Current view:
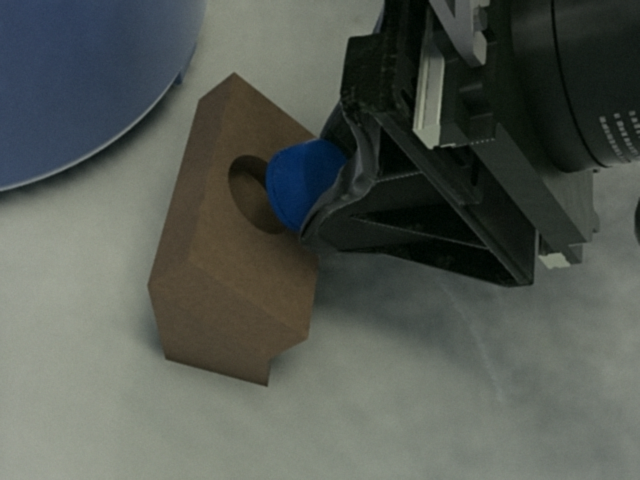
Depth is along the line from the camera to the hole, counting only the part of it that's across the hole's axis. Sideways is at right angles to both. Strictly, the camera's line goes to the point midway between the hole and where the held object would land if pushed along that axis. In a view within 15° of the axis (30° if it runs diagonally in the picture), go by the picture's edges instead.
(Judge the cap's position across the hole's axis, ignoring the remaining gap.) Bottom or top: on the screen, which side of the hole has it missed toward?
bottom

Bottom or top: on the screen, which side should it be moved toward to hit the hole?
top

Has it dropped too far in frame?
Yes

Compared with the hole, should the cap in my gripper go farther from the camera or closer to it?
It should go closer to the camera.

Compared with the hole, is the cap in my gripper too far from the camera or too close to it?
It's too far from the camera.

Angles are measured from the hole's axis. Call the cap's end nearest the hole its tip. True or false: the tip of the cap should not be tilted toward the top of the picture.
True

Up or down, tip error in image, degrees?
Up 12°
